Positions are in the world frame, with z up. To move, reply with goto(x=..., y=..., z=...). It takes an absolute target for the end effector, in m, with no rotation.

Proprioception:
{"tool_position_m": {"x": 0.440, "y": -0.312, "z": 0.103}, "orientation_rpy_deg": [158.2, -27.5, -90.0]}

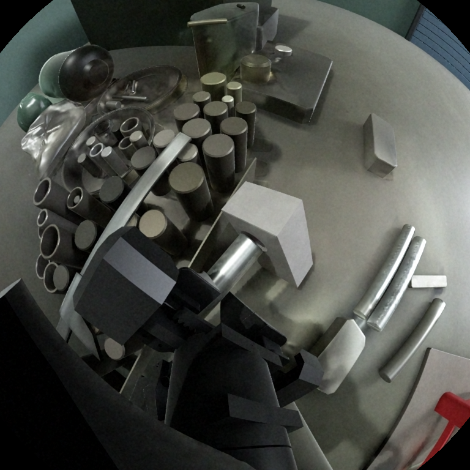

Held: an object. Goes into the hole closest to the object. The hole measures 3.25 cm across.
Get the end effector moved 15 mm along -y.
goto(x=0.440, y=-0.327, z=0.103)
